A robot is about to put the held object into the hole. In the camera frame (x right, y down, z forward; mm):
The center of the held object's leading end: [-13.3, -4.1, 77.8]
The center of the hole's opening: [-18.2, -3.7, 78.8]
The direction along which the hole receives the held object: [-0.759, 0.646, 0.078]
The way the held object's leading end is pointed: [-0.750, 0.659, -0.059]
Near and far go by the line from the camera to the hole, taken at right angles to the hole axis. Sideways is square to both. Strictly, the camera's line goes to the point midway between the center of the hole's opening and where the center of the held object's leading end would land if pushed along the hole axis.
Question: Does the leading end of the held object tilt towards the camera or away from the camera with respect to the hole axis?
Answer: towards
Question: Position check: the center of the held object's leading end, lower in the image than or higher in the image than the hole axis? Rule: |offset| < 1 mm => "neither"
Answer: lower
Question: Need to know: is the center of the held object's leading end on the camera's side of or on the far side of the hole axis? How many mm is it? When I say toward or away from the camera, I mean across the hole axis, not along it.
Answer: camera's side, 1.2 mm
